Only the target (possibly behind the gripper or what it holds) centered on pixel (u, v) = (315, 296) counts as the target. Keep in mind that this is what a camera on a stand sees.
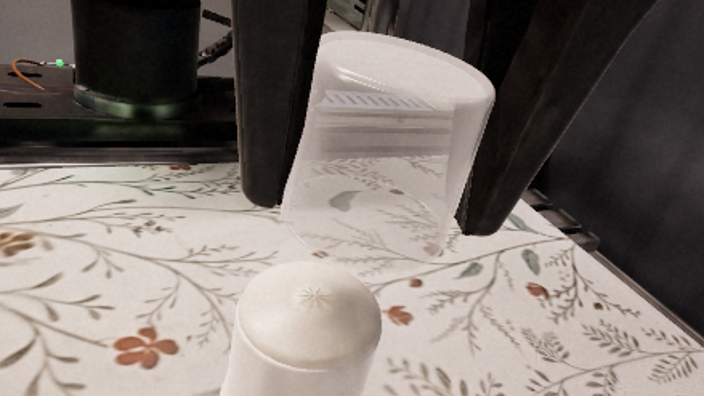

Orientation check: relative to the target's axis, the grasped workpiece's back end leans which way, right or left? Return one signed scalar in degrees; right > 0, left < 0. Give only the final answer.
0
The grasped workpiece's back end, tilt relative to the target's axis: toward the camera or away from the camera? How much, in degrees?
toward, 1°
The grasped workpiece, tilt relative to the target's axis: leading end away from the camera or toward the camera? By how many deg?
away, 1°
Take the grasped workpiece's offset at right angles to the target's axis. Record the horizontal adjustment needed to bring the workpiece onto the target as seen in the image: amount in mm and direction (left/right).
5 mm left
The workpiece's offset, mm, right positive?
5 mm
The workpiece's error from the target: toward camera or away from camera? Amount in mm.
Away from camera, 6 mm.
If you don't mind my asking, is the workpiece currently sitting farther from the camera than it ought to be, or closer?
farther
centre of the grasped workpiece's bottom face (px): [364, 217]
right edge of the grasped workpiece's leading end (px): [444, 237]
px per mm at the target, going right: 6.4
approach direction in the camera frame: [-0.24, 0.84, 0.48]
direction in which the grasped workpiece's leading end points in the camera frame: [-0.25, 0.83, 0.50]
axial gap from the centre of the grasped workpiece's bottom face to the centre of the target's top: 13 mm
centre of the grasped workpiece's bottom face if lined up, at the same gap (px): [329, 231]
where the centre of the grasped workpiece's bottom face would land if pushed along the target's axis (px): [348, 279]
